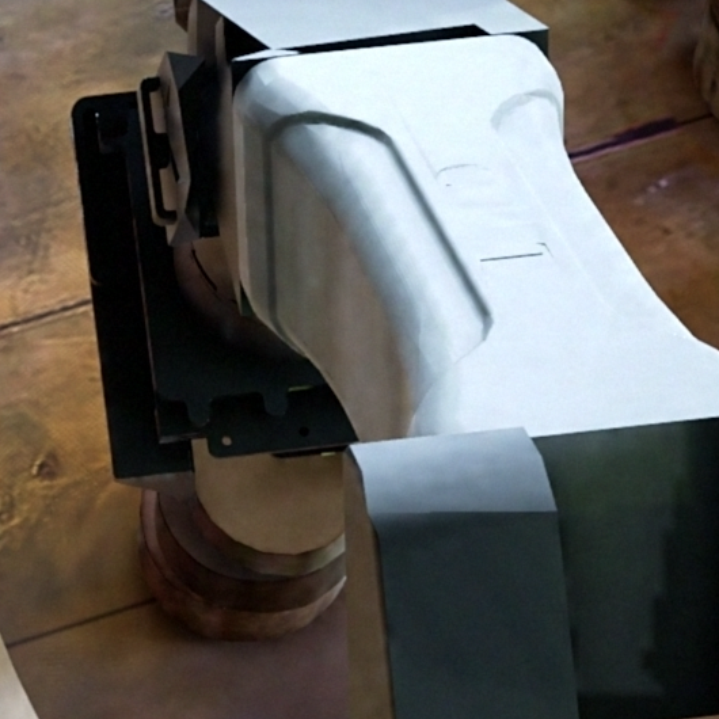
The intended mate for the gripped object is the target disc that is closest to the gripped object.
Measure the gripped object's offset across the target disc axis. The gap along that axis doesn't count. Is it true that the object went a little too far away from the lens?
No

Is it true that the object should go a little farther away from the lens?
Yes

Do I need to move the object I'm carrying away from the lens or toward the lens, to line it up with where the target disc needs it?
I need to move it away from the lens.

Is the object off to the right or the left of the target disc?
It's off to the right.

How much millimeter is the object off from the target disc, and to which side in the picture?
5 mm to the right

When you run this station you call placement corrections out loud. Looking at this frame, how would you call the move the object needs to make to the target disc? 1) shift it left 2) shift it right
1

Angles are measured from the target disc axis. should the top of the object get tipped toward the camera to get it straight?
no

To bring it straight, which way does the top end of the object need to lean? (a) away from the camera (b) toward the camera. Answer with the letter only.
a
